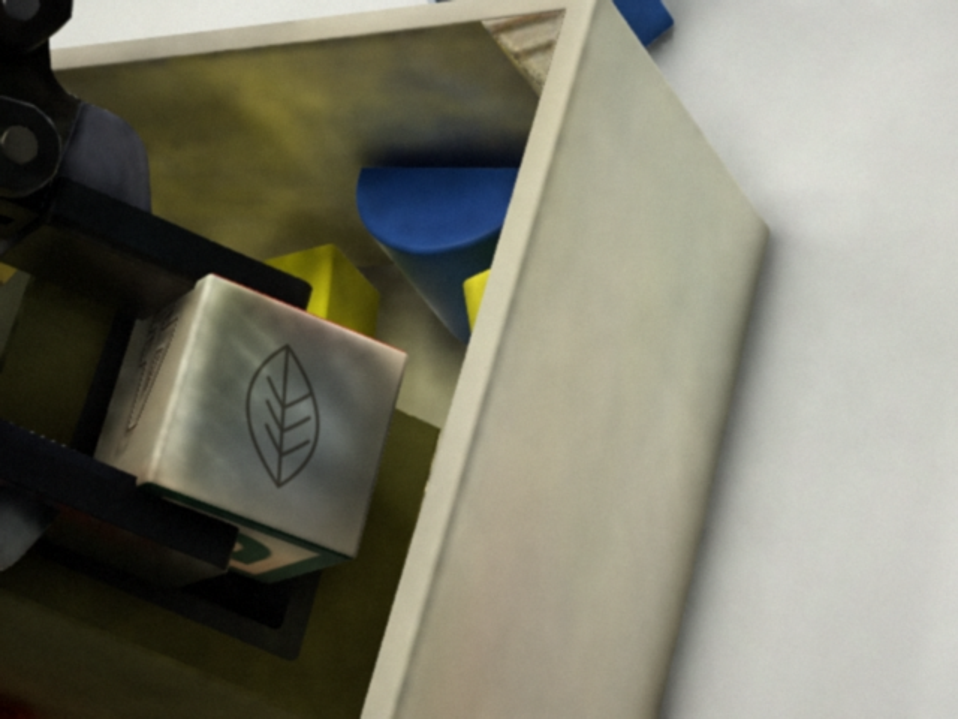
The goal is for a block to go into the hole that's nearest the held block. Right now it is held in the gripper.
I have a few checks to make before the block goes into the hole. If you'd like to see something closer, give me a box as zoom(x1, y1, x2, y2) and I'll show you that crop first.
zoom(0, 150, 540, 690)
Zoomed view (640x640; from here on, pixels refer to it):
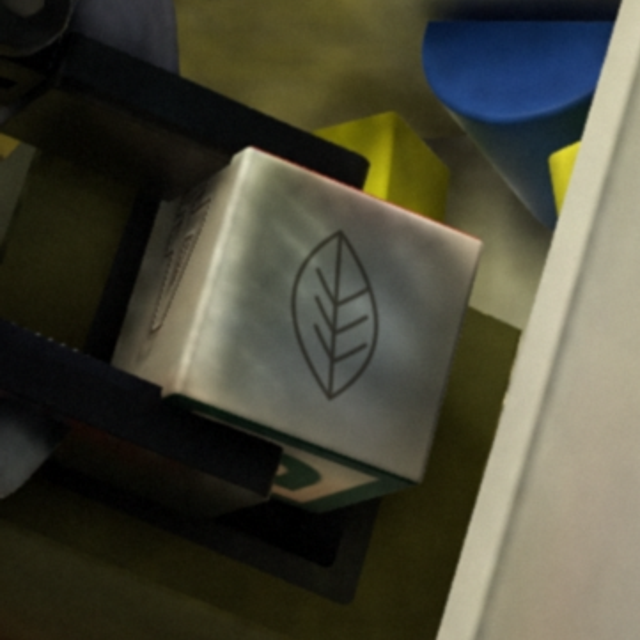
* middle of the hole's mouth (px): [243, 394]
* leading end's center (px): [238, 357]
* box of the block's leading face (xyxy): [87, 197, 382, 516]
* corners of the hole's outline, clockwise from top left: [156, 221], [399, 331], [331, 570], [76, 463]
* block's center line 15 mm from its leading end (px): [287, 336]
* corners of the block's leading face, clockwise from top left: [158, 197], [382, 285], [318, 516], [87, 432]
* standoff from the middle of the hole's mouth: 2.5 mm
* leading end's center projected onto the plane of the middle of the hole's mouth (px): [230, 363]
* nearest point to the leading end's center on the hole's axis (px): [252, 388]
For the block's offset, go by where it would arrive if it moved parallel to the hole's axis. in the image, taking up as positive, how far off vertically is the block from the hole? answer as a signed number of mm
+3.6 mm
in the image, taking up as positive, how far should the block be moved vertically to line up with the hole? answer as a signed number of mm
-3.6 mm
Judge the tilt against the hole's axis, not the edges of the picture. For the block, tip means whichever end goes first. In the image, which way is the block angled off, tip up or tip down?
Tip up
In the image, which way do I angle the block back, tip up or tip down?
Tip down
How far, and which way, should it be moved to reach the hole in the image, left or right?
1.8 mm right
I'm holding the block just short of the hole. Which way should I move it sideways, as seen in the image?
Right.
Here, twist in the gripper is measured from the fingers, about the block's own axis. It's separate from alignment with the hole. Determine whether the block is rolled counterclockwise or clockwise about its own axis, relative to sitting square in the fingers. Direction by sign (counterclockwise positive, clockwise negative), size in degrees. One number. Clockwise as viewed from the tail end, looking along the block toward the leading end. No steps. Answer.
1
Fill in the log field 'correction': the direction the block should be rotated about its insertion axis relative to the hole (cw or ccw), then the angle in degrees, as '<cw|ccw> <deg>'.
cw 4
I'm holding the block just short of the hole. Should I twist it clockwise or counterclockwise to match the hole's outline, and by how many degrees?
Clockwise, 4 degrees.
